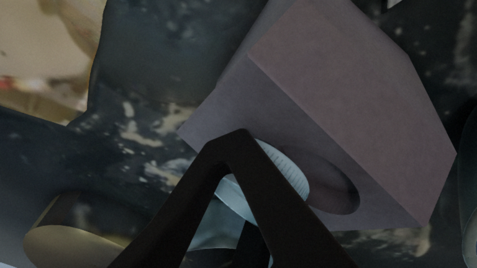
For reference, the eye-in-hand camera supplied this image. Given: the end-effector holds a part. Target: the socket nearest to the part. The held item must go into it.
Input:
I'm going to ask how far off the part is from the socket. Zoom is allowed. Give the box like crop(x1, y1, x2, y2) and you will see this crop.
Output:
crop(180, 18, 430, 268)
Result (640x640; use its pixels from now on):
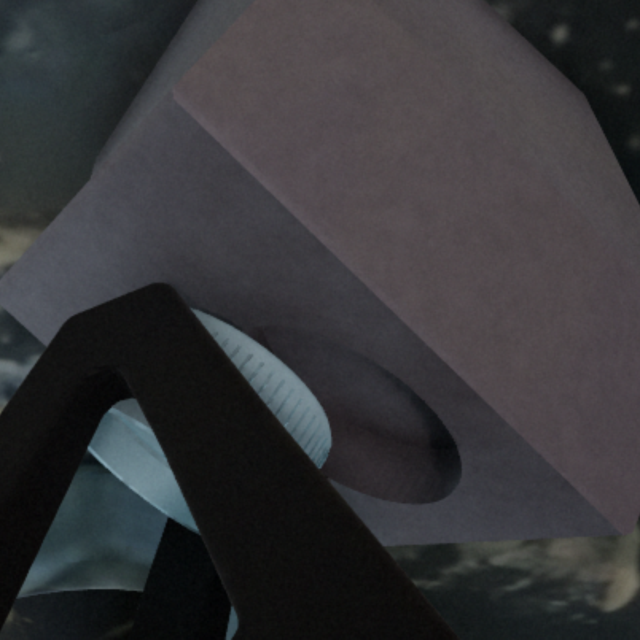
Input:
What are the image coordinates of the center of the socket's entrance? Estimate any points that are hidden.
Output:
(335, 418)
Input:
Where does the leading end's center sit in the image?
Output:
(232, 378)
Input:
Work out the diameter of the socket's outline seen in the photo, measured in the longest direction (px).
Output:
270 px
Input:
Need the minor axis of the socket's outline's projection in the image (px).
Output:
123 px
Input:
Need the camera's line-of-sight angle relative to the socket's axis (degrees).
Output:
62.3°
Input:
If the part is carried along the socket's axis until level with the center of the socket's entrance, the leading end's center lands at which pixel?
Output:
(249, 356)
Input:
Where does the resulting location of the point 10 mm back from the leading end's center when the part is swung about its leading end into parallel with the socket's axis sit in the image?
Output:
(189, 437)
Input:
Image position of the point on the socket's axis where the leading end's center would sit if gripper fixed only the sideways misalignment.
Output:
(320, 442)
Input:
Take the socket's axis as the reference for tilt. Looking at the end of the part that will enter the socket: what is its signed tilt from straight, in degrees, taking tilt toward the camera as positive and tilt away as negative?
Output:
5.4°
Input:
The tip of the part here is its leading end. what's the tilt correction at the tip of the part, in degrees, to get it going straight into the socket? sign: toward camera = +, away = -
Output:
-5.4°
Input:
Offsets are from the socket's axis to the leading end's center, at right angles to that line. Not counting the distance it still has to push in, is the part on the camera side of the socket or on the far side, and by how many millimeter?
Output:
On the camera side, 0.9 mm.
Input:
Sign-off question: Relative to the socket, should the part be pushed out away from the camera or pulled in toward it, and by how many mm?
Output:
Out away from the camera, 0.9 mm
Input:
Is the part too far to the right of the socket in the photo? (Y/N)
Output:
N
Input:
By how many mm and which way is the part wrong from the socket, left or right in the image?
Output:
13.6 mm left
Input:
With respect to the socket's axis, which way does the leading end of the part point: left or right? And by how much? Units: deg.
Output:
0.0°
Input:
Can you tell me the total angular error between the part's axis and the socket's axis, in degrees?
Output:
5.4°
